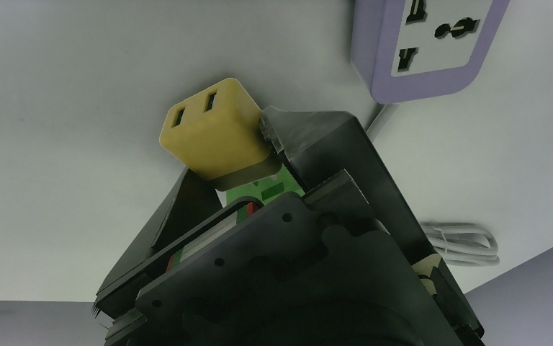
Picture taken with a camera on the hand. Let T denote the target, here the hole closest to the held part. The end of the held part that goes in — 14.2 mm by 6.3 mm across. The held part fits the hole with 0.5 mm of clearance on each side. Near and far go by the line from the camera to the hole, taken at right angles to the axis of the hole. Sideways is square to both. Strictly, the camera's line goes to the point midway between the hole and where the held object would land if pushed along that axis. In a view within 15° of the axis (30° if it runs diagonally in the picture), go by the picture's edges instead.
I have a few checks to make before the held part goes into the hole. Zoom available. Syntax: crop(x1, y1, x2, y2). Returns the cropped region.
crop(220, 110, 320, 210)
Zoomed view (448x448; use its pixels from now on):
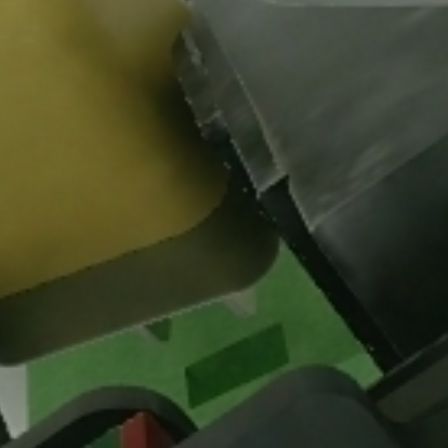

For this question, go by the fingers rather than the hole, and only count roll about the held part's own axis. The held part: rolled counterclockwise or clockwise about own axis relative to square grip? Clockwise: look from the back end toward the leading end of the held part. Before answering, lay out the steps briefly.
Across its leading end, its midline runs from (161, 333) to (256, 302)
Square in the fingers, that would run from (163, 349) to (253, 287)
So it's rolled about 21° clockwise
Final answer: Clockwise

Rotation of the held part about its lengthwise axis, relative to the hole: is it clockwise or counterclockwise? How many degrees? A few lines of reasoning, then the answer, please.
Across its leading end, its midline runs from (161, 333) to (256, 302)
Matched to the hole, that would run from (161, 341) to (256, 295)
So it's rolled about 10° clockwise
Final answer: 10 deg clockwise
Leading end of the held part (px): (208, 318)
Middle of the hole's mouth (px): (235, 365)
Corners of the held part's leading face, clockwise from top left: (162, 317), (257, 285), (256, 319), (160, 350)
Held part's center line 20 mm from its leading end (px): (121, 231)
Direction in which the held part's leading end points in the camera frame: [0.49, 0.53, 0.69]
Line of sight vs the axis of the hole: 45 deg
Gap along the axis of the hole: 8.8 mm
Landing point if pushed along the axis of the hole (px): (243, 353)
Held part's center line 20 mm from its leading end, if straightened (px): (119, 230)
